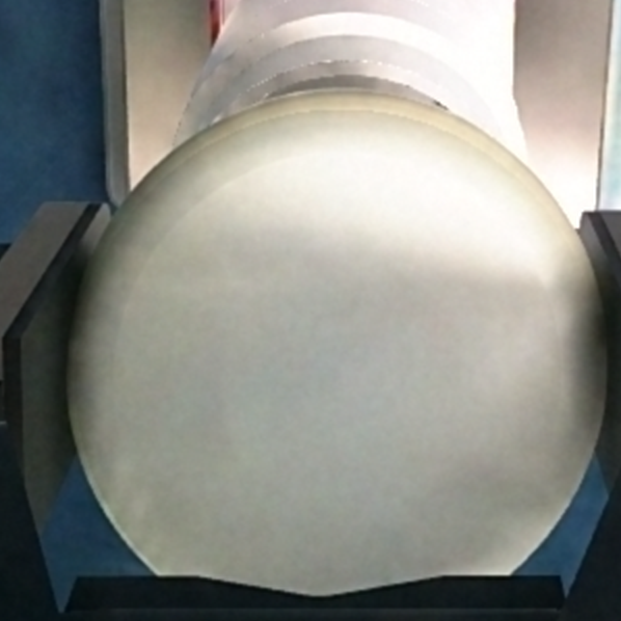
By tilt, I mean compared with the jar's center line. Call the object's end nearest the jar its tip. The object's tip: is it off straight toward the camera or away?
Away, by 18°.
